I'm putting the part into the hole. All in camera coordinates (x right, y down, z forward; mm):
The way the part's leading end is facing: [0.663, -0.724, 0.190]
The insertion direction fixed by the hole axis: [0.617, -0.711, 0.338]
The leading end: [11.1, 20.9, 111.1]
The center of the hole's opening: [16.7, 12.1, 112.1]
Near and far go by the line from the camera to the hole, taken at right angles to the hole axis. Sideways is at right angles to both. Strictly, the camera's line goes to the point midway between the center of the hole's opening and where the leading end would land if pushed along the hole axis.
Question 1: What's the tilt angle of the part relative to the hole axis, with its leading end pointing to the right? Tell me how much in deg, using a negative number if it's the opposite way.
+3.2
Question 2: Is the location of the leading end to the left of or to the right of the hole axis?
Right
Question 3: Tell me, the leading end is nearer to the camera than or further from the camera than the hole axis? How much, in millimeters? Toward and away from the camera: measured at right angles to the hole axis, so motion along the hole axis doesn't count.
Further, 2.9 mm
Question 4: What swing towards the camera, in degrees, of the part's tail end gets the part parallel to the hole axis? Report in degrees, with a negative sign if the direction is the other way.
+8.4
